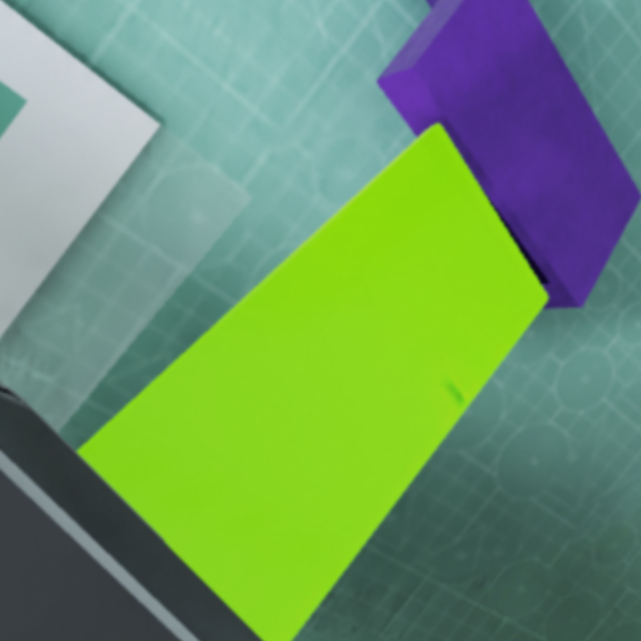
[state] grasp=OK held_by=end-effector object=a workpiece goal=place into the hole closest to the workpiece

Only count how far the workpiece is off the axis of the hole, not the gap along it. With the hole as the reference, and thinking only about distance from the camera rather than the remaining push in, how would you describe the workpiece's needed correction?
Further from the camera
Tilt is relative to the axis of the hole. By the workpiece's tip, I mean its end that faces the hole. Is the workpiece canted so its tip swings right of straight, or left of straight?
Right
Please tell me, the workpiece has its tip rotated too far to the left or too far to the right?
Too far to the right.
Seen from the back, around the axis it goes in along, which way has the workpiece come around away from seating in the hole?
Counterclockwise
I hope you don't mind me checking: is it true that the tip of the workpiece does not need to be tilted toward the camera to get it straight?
No
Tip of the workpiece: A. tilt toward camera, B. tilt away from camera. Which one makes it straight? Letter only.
A
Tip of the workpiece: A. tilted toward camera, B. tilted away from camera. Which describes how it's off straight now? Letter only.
B
